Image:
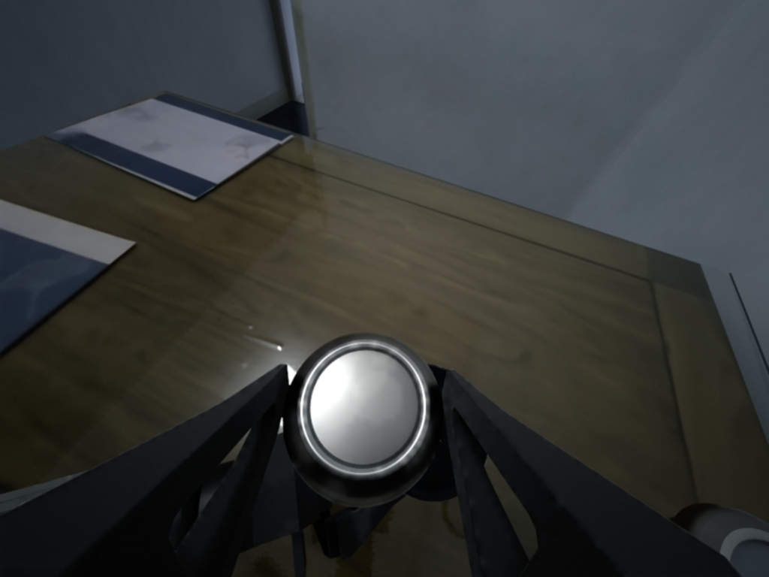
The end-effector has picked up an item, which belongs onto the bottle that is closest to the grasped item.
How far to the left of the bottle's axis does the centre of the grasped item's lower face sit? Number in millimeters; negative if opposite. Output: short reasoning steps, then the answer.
Leading end at x=364, y=407, bottle at x=428, y=423
Gap along the axis ≈ 20.1 mm
Pushed straight on, it lands at x=364, y=416
Its miss has a component of 63.9 px to the left
Scale that way ≈ 2.08 px/mm
Offset = 63.9 / 2.08 = 30.7 mm
So: 30.7
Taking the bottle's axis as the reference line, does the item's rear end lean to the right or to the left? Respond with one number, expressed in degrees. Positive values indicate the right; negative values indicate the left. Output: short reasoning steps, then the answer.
Leading end at x=364, y=407
10 mm back along its center line: x=364, y=402
If it were straight, that would be at x=365, y=402
The difference has a component of 0.2 px to the left
At about 2.6 px/mm, that's 0.2 / 2.6 = 0.1 mm
Its rear end leans asin(0.1 / 10) = 1° that way, so its leading end points to the right
So: -1
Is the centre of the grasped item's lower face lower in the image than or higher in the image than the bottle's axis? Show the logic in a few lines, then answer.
Leading end at x=364, y=407, bottle at x=428, y=423
Gap along the axis ≈ 20.1 mm
Pushed straight on, it lands at x=364, y=416
Its miss has a component of 5.4 px toward the top of the picture
Scale that way ≈ 2.3 px/mm
Offset = 5.4 / 2.3 = 2.3 mm
So: Higher
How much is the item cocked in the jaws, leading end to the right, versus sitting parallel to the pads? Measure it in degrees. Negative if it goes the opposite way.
0
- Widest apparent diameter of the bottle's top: 141 px
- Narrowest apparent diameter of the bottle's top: 120 px
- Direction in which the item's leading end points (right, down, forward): [-0.06, 0.59, 0.81]
